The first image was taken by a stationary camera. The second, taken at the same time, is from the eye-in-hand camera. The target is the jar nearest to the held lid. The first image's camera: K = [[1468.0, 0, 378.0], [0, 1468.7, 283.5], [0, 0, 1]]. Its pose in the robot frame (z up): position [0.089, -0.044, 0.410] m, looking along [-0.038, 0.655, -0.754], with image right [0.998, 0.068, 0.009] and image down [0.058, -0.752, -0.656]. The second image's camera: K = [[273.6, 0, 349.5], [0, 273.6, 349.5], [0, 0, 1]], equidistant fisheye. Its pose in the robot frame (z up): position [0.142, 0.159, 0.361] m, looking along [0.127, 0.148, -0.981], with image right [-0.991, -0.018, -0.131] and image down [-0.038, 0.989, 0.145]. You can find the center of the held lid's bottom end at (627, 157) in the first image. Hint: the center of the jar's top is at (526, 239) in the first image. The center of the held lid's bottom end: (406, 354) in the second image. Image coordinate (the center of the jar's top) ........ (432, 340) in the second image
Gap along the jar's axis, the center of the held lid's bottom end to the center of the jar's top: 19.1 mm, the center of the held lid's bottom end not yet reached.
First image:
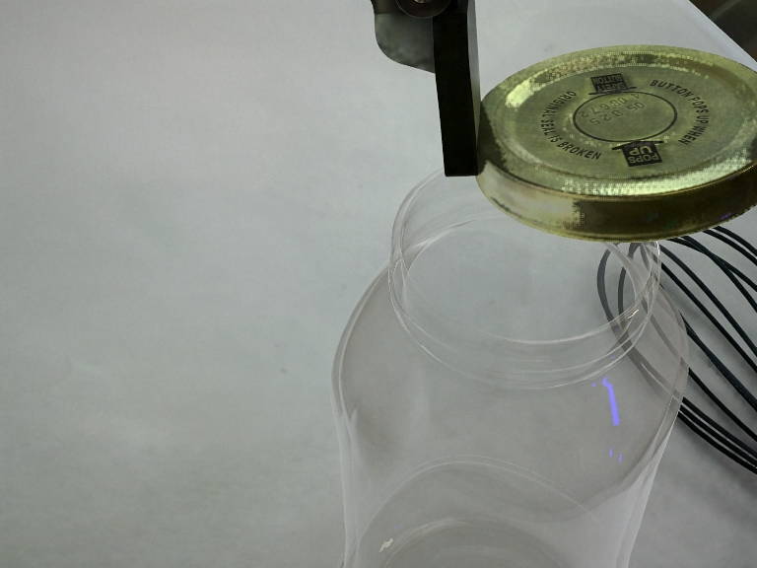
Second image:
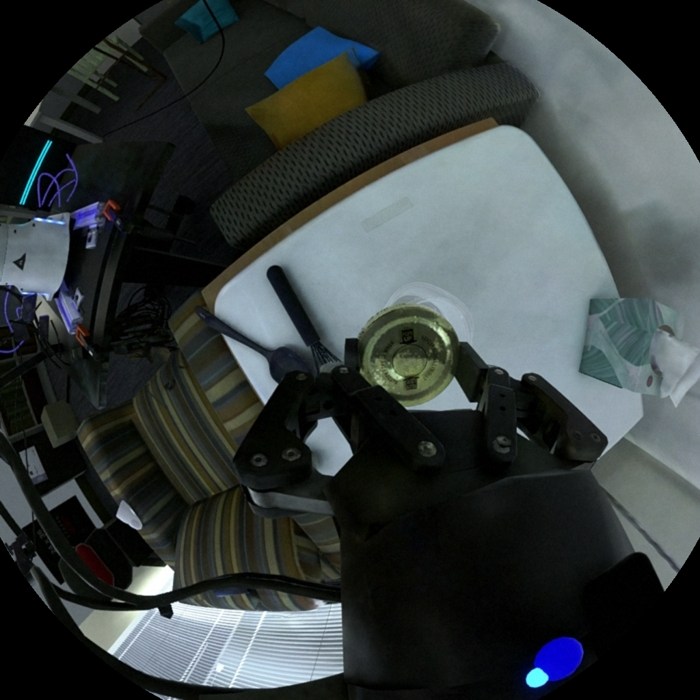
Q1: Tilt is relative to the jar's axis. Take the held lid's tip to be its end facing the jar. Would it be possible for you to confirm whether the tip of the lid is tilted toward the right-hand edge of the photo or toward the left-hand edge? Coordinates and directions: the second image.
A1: It is tilted toward the left-hand edge.

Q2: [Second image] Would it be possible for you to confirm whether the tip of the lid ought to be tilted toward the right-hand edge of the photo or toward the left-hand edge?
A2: It ought to be tilted toward the right-hand edge.

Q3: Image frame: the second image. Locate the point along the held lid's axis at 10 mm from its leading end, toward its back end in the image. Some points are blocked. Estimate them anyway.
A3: (409, 360)

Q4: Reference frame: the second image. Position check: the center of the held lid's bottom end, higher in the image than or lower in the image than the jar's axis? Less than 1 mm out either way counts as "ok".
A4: lower

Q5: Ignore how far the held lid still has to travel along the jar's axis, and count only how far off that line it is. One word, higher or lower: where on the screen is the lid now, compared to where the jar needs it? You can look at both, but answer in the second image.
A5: lower

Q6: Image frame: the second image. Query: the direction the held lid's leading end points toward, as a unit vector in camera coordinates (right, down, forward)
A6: [-0.01, -0.37, 0.93]

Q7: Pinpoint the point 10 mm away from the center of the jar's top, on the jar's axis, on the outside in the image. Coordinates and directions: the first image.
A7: (530, 208)

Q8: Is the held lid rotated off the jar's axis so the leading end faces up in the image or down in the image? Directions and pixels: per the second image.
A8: up

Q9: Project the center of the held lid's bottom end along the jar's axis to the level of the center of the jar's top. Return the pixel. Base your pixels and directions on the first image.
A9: (615, 219)

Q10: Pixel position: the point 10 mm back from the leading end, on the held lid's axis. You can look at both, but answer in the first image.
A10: (626, 116)

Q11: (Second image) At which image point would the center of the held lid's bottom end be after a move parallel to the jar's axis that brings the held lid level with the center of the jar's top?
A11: (404, 349)

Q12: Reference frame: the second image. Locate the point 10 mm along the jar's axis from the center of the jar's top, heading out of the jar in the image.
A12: (435, 341)

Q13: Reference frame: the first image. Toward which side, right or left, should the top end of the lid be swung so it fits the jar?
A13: right

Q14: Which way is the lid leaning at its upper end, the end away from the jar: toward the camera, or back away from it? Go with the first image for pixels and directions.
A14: Back away from it

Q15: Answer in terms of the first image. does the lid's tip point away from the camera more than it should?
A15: no
